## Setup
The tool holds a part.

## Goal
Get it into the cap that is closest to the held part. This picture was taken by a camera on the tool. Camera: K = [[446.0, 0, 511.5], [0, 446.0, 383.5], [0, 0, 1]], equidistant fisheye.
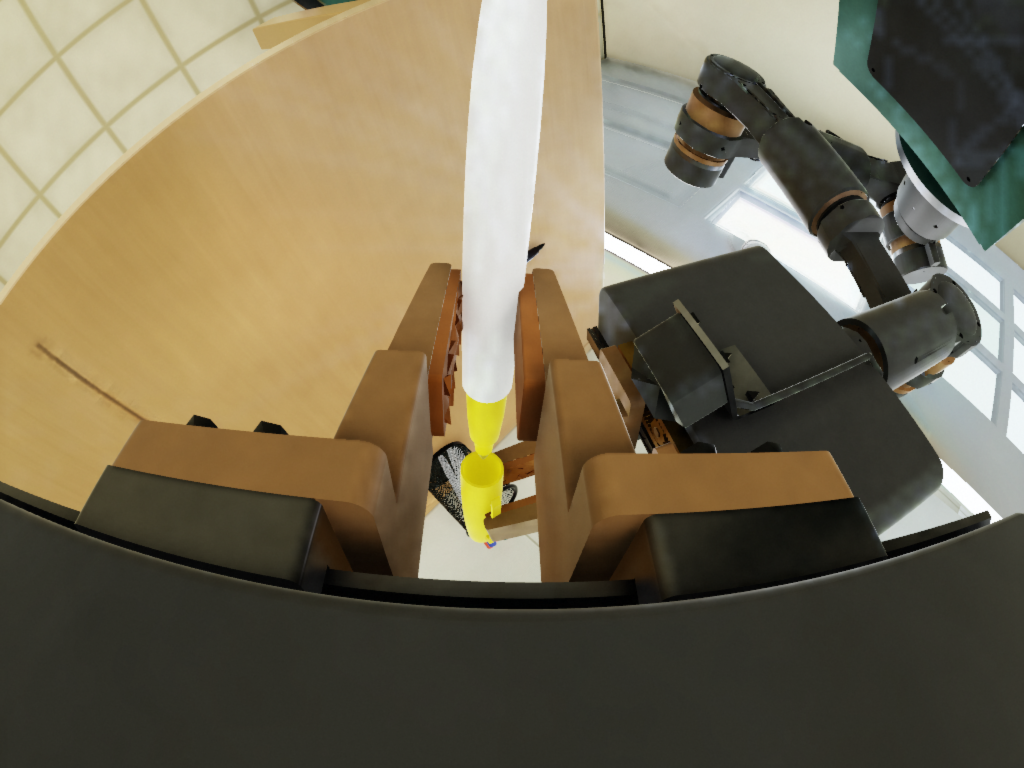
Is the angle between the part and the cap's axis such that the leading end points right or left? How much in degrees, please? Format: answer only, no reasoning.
0.7 degrees left
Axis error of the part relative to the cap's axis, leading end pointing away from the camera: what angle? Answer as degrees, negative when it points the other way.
1.4
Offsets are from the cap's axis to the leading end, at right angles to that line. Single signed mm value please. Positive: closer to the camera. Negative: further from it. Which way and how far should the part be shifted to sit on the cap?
4
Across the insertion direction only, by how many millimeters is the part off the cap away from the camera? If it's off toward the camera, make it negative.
+4 mm
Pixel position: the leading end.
(483, 458)
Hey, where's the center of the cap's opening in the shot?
(482, 468)
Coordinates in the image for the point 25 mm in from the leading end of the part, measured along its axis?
(485, 410)
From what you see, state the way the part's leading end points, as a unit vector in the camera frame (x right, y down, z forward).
[-0.08, 0.63, 0.78]
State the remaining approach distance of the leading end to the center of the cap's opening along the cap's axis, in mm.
0 mm
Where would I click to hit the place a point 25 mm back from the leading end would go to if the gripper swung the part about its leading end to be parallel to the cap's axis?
(484, 409)
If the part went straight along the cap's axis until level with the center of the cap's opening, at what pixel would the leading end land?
(483, 458)
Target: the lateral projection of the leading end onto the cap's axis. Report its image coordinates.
(482, 468)
